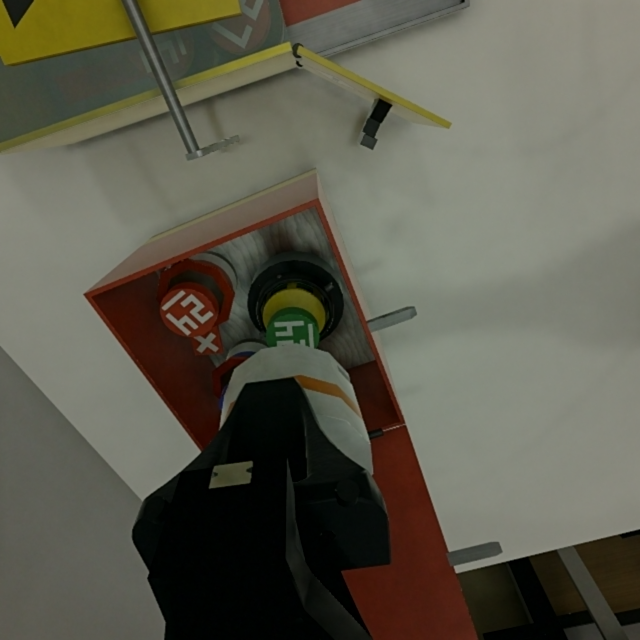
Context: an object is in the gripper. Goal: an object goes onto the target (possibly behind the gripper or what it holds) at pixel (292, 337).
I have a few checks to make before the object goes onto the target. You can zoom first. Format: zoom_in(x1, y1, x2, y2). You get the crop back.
zoom_in(150, 270, 370, 490)
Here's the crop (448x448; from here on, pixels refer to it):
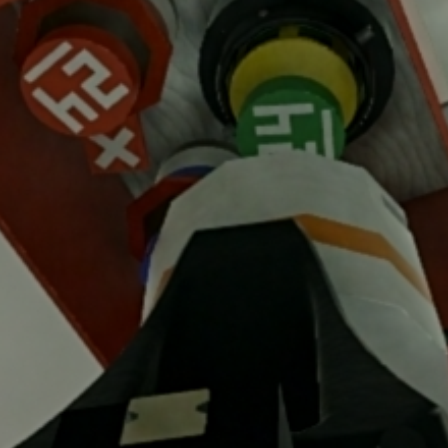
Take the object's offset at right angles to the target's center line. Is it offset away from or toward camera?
Away
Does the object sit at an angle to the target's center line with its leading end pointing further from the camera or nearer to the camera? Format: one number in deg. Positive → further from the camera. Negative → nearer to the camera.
1
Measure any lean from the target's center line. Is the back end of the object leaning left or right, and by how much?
Right, 6°
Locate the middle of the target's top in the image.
(290, 138)
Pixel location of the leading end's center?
(283, 259)
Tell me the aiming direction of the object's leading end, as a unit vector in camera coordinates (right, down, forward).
[-0.12, -0.46, 0.88]
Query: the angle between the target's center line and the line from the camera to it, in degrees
31°
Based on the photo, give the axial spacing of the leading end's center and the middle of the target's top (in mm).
52 mm
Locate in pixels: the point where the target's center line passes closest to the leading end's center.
(282, 246)
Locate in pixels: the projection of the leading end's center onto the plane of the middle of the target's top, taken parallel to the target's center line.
(291, 149)
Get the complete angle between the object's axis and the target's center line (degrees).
6°
